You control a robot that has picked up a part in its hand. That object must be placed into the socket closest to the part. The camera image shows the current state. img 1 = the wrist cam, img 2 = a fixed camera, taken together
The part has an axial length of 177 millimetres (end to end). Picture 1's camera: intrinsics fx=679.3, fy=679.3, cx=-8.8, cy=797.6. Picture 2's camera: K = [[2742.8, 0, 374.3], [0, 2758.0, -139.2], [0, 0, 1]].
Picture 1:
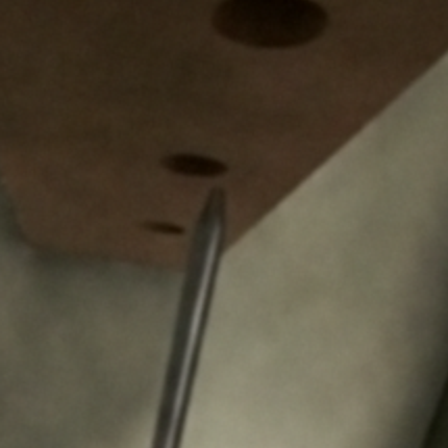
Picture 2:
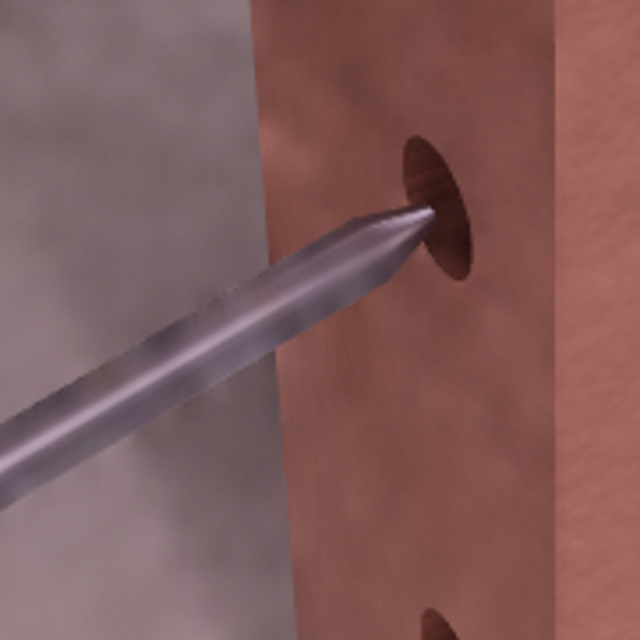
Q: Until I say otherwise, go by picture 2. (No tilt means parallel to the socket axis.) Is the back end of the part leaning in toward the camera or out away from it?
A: away
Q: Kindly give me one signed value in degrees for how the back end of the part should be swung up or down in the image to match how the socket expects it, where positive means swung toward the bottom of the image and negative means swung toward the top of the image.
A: -10.5°
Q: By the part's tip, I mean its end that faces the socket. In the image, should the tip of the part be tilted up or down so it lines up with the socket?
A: down
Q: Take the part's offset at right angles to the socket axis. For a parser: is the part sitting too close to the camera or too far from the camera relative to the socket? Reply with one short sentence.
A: It is too close to the camera.
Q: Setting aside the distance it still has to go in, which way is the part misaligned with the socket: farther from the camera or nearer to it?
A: Nearer
